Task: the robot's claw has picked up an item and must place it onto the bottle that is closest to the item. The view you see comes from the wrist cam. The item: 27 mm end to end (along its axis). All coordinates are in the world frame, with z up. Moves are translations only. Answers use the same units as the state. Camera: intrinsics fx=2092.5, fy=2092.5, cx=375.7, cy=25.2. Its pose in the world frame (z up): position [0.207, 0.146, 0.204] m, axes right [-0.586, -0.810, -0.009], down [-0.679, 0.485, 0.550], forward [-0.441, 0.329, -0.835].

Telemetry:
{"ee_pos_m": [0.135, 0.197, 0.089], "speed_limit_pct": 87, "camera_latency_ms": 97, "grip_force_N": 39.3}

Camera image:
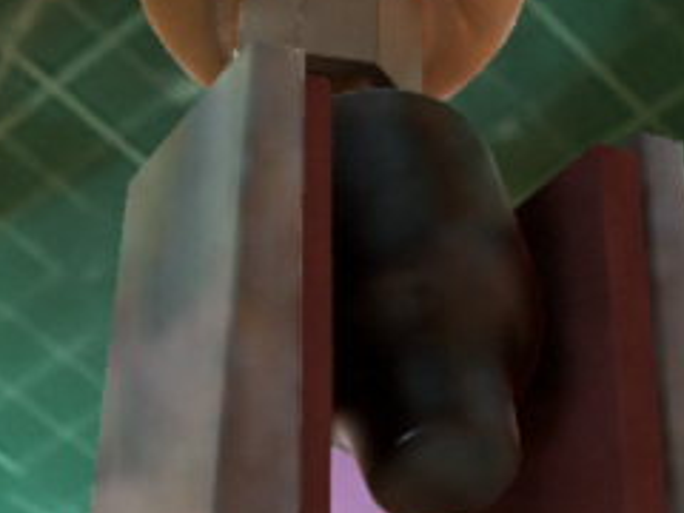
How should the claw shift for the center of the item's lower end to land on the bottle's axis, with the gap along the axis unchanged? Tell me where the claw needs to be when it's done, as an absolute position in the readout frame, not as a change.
[0.138, 0.199, 0.089]

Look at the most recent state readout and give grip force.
39.3 N

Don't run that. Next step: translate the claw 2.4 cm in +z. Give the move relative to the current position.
[0.000, 0.000, 0.024]
